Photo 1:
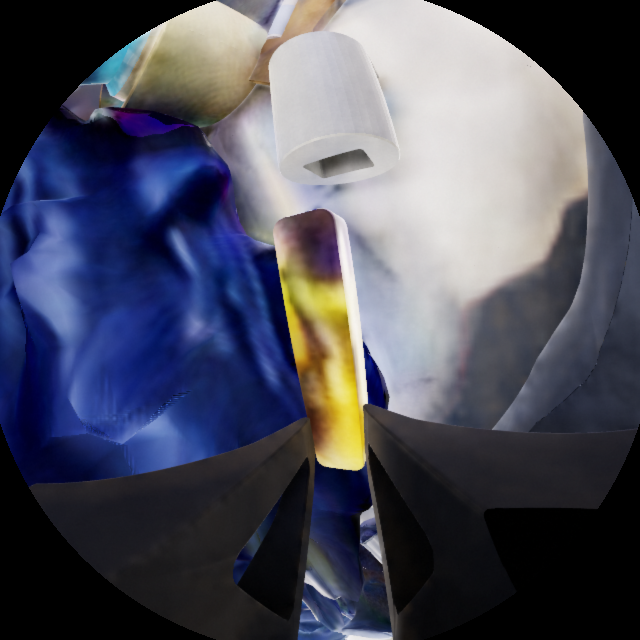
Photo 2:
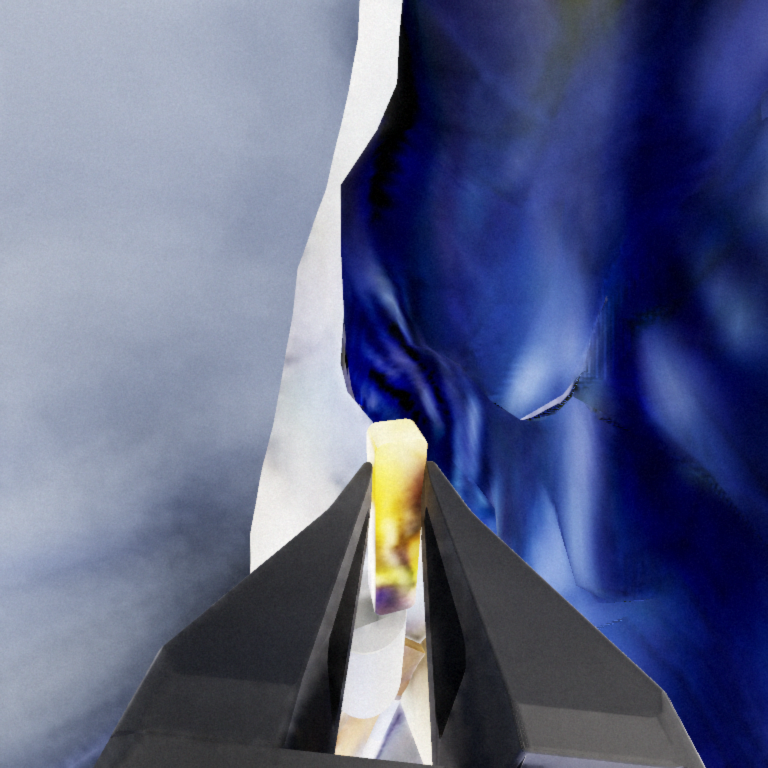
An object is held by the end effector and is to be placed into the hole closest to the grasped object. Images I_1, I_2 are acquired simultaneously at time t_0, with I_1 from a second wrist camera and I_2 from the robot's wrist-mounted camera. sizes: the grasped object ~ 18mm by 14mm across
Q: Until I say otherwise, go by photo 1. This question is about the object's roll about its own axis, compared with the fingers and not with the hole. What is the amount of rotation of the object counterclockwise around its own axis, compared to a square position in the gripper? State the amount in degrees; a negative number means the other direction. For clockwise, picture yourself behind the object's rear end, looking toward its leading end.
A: 17
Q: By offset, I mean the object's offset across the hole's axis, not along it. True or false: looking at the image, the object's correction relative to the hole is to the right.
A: True
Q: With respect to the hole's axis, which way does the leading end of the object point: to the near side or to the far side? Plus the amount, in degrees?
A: 1° to the far side
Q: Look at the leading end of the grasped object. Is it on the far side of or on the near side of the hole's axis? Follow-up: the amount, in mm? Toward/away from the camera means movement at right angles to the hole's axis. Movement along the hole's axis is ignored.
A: 7.1 mm to the near side
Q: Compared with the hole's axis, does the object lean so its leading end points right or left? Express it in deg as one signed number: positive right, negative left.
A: -1
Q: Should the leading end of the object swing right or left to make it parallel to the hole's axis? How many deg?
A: 1° right
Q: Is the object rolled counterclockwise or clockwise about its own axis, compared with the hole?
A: clockwise
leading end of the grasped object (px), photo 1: [309, 216]
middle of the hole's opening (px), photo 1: [340, 165]
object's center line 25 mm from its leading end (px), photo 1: [322, 301]
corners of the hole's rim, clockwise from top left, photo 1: [301, 166], [362, 148], [375, 166], [323, 178]
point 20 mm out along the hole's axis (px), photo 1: [349, 222]
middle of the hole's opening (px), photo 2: [366, 606]
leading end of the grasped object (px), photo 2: [391, 597]
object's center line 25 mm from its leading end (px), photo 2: [392, 557]
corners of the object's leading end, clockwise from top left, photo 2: [369, 586], [404, 578], [414, 608], [376, 618]
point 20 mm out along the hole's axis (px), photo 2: [366, 577]
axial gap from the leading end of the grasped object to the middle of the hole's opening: 18.0 mm
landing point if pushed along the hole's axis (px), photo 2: [389, 623]
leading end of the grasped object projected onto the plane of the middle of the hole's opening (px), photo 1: [301, 161]
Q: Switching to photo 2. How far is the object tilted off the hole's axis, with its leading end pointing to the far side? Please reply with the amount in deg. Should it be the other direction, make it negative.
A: 1
